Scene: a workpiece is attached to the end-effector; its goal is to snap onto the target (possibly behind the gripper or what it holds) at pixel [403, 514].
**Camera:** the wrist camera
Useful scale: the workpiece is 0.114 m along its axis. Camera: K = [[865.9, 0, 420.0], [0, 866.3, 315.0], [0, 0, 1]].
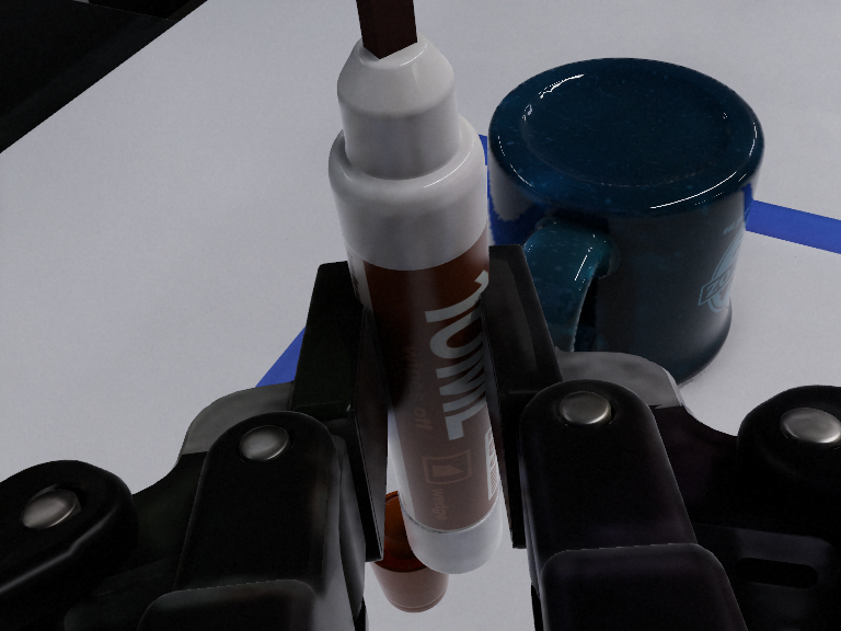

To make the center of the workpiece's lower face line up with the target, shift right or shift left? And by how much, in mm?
9.3 mm left
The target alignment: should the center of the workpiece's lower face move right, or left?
Left
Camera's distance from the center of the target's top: 17.6 cm
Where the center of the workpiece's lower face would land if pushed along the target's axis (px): x=455, y=539
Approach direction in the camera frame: [0.08, 0.69, 0.72]
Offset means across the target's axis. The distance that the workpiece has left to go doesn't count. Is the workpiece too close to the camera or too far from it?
Too close
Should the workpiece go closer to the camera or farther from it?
Farther
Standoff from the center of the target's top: 3.8 mm
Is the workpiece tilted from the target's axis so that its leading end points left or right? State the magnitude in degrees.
1 degree right
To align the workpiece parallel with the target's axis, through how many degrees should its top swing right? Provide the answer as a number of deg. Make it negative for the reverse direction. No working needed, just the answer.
1
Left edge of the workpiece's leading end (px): x=407, y=536
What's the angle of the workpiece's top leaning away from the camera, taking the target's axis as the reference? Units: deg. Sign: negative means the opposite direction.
-4
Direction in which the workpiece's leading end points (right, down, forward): [0.09, 0.64, 0.76]
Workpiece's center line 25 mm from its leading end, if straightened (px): x=447, y=452
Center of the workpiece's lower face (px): x=454, y=529
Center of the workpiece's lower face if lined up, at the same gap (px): x=402, y=504
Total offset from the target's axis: 11.7 mm
